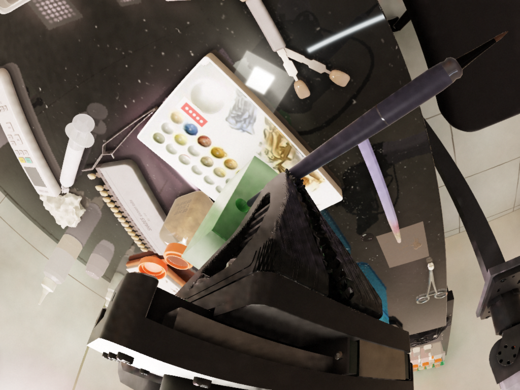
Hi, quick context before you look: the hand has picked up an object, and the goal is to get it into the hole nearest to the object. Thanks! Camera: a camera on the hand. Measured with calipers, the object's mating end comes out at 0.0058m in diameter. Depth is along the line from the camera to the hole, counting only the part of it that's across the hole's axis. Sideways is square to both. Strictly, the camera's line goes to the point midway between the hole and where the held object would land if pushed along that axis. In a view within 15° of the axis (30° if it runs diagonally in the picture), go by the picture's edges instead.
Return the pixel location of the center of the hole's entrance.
[242, 205]
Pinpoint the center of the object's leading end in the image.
[248, 204]
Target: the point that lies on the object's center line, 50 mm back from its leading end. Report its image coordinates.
[306, 166]
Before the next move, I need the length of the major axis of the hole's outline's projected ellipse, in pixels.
16 px
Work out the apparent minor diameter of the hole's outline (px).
11 px
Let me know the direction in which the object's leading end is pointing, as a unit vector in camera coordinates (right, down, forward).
[-0.58, 0.39, 0.72]
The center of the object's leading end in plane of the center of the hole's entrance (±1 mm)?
Yes
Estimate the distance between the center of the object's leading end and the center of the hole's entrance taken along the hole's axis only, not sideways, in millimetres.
0.6 mm
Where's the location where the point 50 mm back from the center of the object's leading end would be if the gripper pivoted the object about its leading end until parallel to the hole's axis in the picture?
[307, 155]
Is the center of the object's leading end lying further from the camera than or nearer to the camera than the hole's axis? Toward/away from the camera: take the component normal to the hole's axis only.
Further
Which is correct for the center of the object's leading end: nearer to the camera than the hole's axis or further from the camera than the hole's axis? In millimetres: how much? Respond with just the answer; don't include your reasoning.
Further, 4.6 mm
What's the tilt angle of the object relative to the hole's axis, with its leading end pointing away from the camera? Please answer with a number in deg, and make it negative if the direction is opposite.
+8
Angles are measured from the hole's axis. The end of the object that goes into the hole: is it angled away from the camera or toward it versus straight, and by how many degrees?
Away from the camera, 8°
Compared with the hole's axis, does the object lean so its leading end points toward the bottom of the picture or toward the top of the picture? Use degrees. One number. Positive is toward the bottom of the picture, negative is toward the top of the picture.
-4
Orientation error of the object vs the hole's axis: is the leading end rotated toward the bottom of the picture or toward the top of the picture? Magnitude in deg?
Up, 4 deg
